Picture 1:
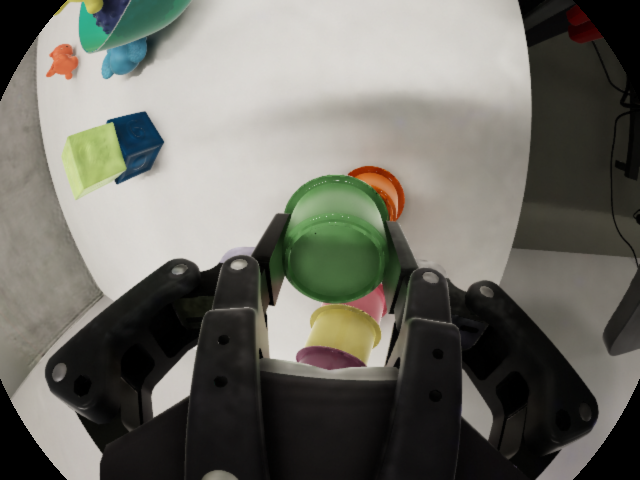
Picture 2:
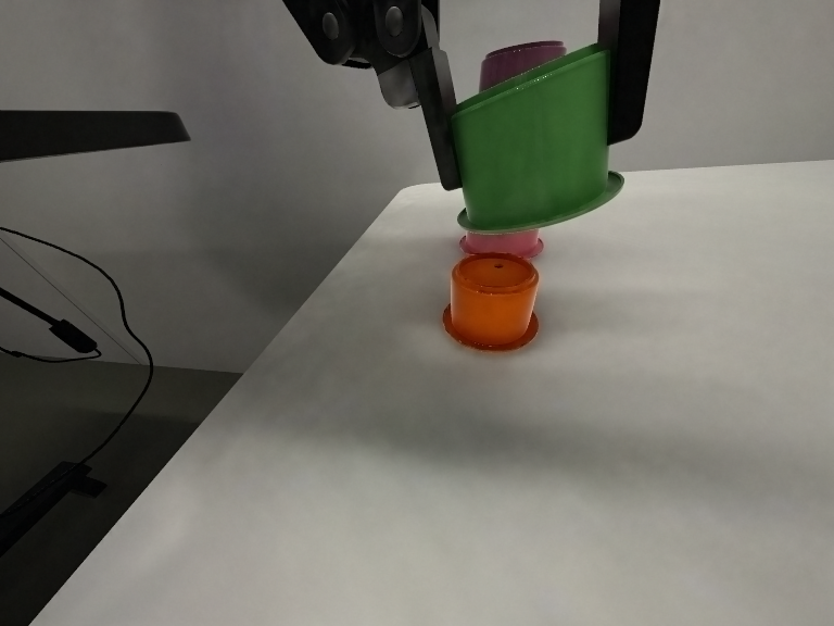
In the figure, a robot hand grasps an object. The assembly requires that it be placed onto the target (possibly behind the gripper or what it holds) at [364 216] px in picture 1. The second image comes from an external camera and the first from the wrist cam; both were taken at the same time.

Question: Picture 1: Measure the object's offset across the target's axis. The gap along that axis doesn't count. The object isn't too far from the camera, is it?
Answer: No, it isn't.
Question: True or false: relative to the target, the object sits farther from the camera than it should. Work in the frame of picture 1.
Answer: False
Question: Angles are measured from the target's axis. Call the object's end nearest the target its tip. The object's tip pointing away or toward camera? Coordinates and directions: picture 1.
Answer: away
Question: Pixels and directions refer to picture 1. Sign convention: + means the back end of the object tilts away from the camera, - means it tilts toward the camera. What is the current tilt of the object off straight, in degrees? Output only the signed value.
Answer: -6.1
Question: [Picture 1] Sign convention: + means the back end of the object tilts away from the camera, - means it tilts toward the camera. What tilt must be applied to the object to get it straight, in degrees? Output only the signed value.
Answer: +6.1
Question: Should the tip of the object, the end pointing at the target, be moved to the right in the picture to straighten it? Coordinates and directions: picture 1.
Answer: Yes
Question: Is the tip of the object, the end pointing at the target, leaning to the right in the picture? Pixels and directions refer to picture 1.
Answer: No
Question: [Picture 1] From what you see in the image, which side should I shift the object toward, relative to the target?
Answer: The right
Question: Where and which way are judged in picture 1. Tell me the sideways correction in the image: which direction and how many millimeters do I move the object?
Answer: Right, 12 mm
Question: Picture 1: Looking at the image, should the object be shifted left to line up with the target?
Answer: No
